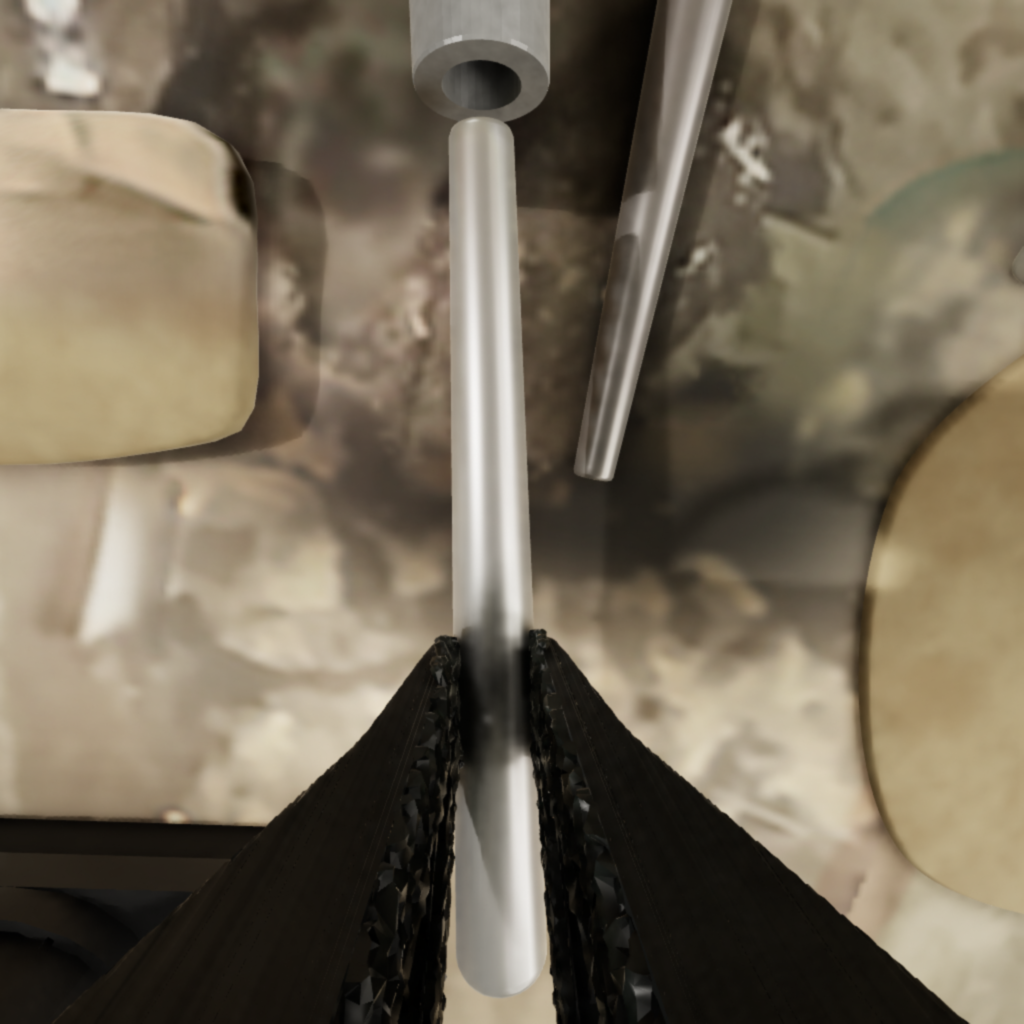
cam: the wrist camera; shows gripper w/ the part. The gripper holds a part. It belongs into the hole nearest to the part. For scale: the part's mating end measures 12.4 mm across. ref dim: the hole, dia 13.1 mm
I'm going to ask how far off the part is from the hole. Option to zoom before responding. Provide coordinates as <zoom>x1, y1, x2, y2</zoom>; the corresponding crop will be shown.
<zoom>210, 0, 700, 490</zoom>
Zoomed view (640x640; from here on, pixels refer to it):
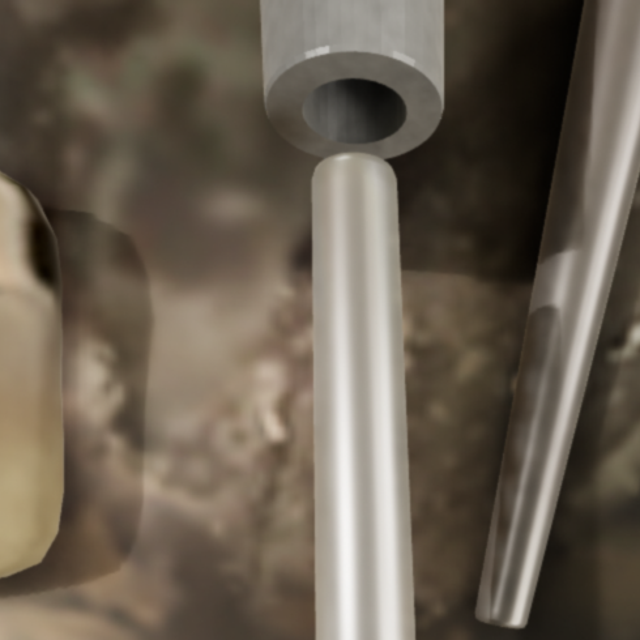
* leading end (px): [354, 173]
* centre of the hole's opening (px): [354, 113]
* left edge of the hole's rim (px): [302, 113]
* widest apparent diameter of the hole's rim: 105 px
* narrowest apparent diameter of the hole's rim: 65 px
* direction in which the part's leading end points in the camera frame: [-0.02, -0.99, -0.15]
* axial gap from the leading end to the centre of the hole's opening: 0.9 cm
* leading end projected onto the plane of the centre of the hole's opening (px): [352, 93]
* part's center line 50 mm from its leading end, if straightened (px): [362, 582]
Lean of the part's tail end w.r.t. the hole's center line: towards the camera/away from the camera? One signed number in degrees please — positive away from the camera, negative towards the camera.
-1
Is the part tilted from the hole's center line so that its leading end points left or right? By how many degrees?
0 degrees
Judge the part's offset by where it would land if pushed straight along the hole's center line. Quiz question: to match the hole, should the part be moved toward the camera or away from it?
Away from it
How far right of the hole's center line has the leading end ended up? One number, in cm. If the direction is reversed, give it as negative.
0.0
